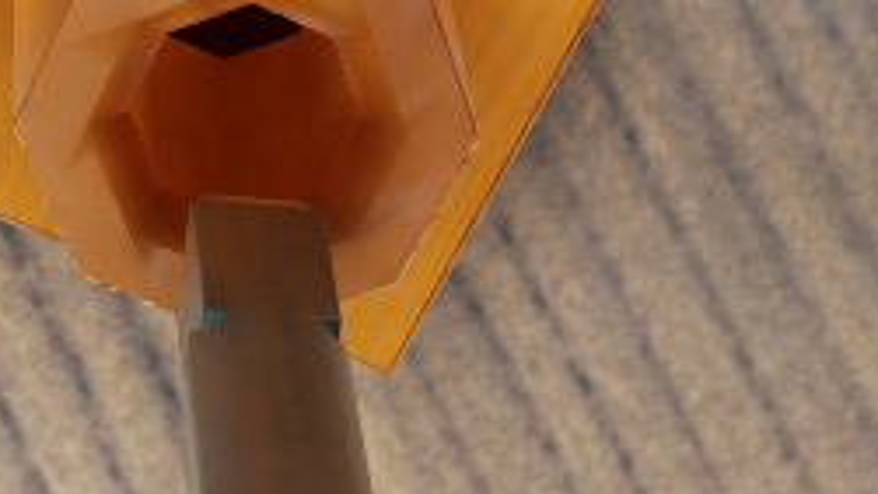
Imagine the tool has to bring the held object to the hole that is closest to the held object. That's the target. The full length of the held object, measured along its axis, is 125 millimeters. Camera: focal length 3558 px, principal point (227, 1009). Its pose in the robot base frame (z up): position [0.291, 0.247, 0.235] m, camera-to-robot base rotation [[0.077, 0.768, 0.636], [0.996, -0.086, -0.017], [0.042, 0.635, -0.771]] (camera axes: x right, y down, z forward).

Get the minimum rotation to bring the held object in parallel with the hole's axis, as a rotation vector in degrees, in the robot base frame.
[1, 0, 0]

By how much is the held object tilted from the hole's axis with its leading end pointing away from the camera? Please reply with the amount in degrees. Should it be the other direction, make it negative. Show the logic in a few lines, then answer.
If it were straight, the held object would be seen about 27° from end-on
It's seen about 28° from end-on
Its tail end leans 28 - 27 = 1° farther from the camera, so its leading end points closer to the camera
Final answer: -1

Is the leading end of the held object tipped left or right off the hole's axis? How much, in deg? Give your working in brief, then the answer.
Leading end at (245, 242)
20 mm back along its center line: (270, 411)
If it were straight, that would be at (262, 410)
The difference has a component of 7.7 px right
At about 17.85 px/mm, that's 7.7 / 17.85 = 0.4 mm
Its tail end leans asin(0.4 / 20) = 1° that way, so its leading end points left
Final answer: left, 1°

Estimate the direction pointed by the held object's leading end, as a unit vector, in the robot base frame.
[-0.01, -0.02, -1.00]

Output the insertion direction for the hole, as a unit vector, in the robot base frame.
[0.00, 0.00, -1.00]

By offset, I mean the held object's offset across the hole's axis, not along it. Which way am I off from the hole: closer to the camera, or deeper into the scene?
Deeper into the scene.

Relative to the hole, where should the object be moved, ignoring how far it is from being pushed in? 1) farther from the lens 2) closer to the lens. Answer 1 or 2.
2

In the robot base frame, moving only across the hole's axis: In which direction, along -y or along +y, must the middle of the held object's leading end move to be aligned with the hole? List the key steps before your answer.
Move right ≈ 0.7 mm, along [-0.02, 1.00, 0.00]
Move farther from the camera ≈ -5.6 mm, along [1.00, 0.02, 0.00]
y: 0.7 × 1.0 + -5.6 × 0.02 = 0.6 mm
Final answer: +y

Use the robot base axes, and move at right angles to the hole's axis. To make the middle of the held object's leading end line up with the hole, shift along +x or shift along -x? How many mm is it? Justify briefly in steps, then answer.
Move right ≈ 0.7 mm, along [-0.02, 1.00, 0.00]
Move farther from the camera ≈ -5.6 mm, along [1.00, 0.02, 0.00]
x: 0.7 × -0.02 + -5.6 × 1.0 = -5.6 mm
Final answer: -x, 5.6 mm

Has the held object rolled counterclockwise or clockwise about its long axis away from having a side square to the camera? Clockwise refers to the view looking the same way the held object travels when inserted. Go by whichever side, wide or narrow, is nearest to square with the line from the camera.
clockwise

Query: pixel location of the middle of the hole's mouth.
(247, 131)

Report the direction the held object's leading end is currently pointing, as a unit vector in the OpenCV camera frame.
[-0.06, -0.64, 0.77]

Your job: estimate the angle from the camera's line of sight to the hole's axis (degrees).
26°

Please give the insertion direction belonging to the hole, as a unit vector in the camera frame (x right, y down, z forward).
[-0.04, -0.63, 0.77]

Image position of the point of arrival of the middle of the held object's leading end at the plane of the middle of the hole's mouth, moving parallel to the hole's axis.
(243, 218)

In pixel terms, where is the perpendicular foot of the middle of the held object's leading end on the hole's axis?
(249, 155)
